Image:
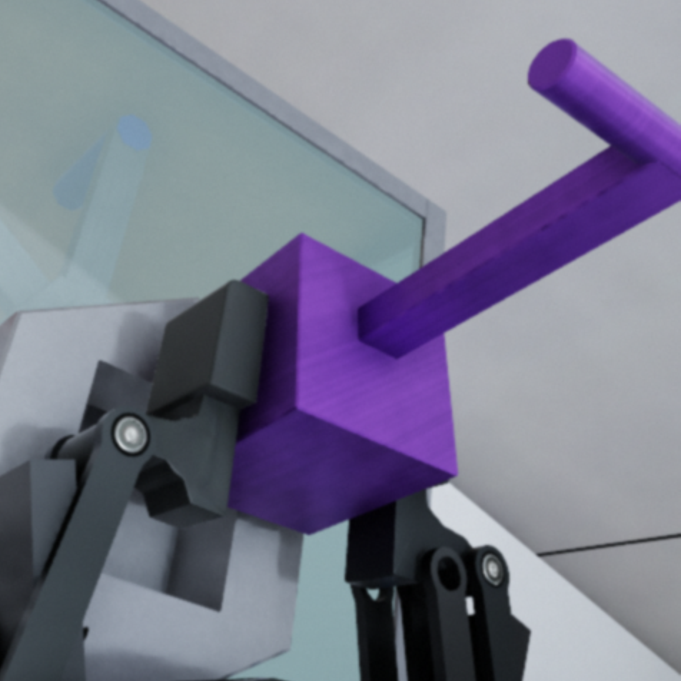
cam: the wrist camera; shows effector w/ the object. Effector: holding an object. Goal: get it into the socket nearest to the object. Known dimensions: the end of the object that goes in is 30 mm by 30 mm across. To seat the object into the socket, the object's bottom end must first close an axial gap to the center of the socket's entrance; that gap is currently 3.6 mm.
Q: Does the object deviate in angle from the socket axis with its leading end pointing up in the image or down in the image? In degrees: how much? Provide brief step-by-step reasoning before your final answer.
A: Leading end at (244, 428)
50 mm back along its center line: (460, 302)
If it were straight, that would be at (469, 344)
The difference has a component of 43.2 px up in the image
At about 7.59 px/mm, that's 43.2 / 7.59 = 5.7 mm
Its back end leans asin(5.7 / 50) = 7° that way, so its leading end points down in the image
Answer: 7° down

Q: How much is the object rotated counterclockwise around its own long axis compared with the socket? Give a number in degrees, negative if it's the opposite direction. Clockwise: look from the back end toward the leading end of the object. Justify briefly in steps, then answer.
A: Across its leading end, its midline runs from (238, 511) to (248, 355)
Matched to the socket, that would run from (236, 510) to (250, 356)
So it's rolled about 2° counterclockwise
Answer: 2

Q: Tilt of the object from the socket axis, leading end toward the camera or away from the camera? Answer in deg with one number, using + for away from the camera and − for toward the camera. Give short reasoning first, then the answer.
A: If it were straight, the object would be seen about 39° from end-on
It's seen about 42° from end-on
Its back end leans 42 - 39 = 3° away from the camera, so its leading end points toward the camera
Answer: -3

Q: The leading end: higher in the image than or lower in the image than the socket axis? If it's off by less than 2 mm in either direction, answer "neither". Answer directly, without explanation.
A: higher

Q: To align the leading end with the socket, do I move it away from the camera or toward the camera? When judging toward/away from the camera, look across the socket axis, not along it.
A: toward

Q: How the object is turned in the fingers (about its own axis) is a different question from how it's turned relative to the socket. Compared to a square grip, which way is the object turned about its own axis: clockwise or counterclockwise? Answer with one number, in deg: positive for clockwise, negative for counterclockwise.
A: 0
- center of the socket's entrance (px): (158, 483)
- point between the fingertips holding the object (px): (309, 366)
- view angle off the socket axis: 33°
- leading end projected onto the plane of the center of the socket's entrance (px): (232, 433)
